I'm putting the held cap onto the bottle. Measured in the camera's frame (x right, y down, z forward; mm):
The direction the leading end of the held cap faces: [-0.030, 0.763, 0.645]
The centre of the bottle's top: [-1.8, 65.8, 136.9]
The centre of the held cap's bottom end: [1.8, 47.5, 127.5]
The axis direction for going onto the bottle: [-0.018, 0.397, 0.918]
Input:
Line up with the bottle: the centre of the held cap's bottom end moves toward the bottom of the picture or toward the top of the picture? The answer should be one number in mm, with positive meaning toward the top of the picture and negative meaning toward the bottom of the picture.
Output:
-13.1
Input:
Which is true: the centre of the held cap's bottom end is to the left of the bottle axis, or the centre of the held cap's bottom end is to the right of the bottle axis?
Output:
right
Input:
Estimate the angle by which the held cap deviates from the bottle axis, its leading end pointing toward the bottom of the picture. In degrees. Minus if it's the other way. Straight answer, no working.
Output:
26.4
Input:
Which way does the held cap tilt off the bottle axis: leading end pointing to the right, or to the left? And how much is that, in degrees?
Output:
0.8° left
